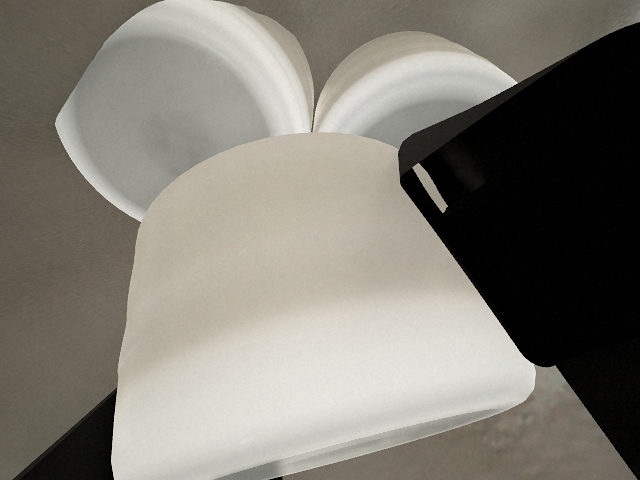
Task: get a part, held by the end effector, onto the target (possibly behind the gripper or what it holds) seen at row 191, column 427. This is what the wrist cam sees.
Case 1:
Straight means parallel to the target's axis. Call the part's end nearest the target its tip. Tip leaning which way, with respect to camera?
Toward the camera.

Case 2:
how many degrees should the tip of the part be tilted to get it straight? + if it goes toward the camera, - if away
-18.1°

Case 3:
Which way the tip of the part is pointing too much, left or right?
It points too much to the left.

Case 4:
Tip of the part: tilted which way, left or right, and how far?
9.3° to the left

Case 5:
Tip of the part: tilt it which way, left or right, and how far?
9.3° to the right

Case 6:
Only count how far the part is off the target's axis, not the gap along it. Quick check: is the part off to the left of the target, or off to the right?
It's off to the left.
